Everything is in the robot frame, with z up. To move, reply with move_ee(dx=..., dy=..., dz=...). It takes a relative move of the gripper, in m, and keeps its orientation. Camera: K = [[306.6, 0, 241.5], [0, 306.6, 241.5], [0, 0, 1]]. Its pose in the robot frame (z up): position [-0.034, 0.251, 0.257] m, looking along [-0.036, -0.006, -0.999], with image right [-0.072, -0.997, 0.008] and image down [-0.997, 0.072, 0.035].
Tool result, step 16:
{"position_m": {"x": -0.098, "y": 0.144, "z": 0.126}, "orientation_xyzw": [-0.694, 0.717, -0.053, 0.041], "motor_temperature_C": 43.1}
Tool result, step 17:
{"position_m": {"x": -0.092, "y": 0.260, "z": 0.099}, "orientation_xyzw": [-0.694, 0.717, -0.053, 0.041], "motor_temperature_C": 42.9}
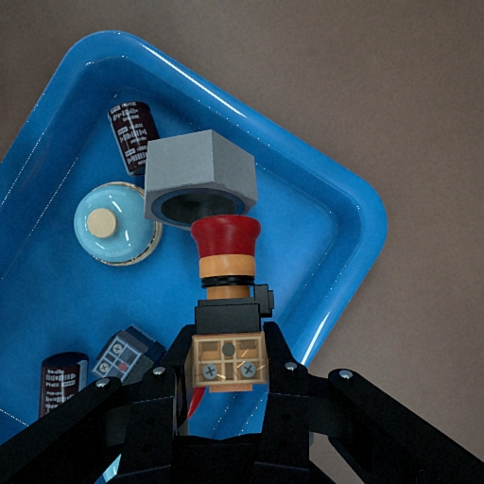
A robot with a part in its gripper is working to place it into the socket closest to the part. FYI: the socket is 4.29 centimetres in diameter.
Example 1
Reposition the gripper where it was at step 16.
move_ee(dx=-0.006, dy=-0.116, dz=0.027)
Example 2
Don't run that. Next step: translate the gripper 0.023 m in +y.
move_ee(dx=0.000, dy=0.023, dz=0.000)
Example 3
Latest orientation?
[-0.694, 0.717, -0.053, 0.041]
